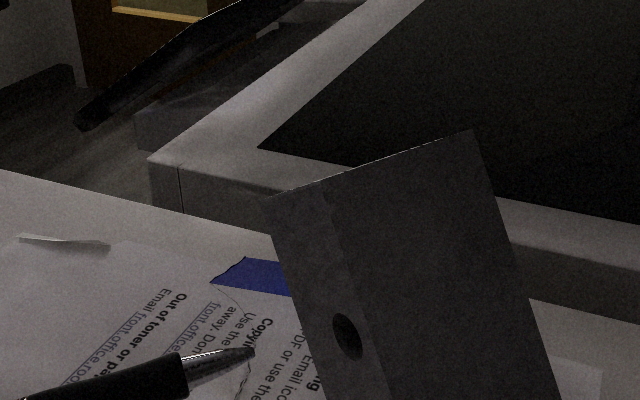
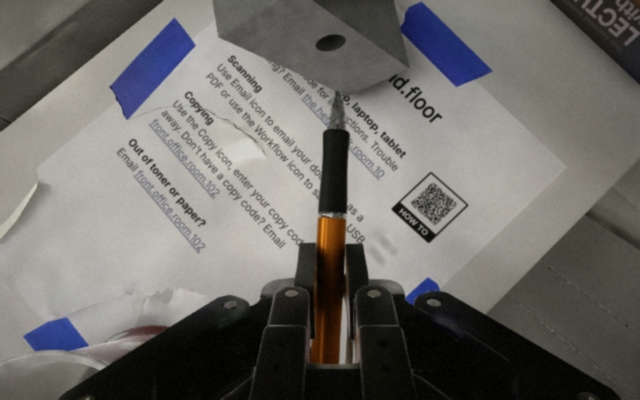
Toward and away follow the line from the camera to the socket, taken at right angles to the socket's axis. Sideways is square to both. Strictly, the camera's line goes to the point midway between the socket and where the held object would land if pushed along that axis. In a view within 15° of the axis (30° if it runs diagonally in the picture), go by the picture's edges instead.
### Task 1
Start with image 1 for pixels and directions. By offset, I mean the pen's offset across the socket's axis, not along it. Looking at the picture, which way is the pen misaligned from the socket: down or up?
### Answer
Up

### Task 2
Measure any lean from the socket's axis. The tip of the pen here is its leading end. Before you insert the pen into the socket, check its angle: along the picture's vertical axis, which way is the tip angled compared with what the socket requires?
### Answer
Down

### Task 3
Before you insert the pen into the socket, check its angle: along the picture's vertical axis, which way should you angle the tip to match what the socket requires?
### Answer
Up

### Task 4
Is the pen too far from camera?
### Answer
No

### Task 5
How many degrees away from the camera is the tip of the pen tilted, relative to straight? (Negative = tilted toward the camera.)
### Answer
-12°

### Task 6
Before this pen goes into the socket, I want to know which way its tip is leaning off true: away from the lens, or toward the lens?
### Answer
Toward the lens
